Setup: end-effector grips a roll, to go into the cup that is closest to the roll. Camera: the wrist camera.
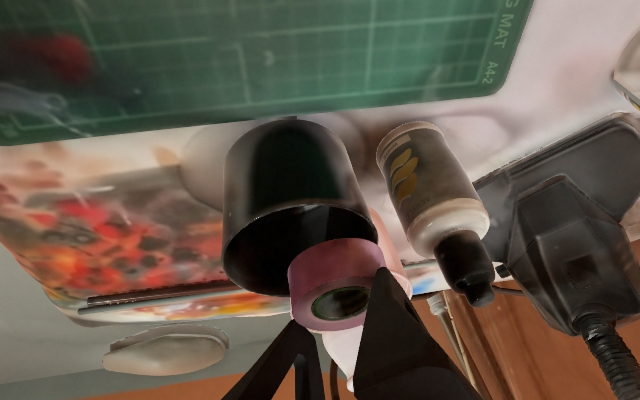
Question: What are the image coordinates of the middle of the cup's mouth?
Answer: (302, 256)
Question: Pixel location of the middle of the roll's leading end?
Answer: (336, 267)
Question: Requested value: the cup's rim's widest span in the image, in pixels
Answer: 153 px
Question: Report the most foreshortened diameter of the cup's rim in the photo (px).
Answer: 87 px
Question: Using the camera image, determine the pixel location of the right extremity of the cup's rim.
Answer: (376, 240)
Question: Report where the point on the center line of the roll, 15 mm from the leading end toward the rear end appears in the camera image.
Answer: (343, 298)
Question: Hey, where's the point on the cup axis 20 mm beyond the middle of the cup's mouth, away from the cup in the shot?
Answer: (309, 299)
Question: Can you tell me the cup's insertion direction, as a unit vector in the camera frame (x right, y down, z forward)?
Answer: [-0.17, -0.73, 0.66]
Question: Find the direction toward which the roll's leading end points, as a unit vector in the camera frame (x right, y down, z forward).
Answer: [-0.17, -0.71, 0.68]
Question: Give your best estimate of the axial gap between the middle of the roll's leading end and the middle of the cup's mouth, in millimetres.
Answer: 1.4 mm
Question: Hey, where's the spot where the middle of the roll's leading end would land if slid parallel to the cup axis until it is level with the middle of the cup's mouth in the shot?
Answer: (335, 265)
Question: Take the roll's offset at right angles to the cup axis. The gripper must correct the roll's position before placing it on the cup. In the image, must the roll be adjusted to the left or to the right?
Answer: To the left
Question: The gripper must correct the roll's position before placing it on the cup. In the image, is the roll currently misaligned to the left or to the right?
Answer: To the right
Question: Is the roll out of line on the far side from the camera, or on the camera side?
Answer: On the far side from the camera, 11.8 mm.
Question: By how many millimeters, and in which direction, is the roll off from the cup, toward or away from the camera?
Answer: 11.8 mm away from the camera
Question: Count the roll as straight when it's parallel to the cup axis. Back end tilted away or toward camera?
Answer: toward
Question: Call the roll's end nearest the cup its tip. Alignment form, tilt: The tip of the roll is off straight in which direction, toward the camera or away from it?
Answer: The tip is off straight by 2° away from the camera.
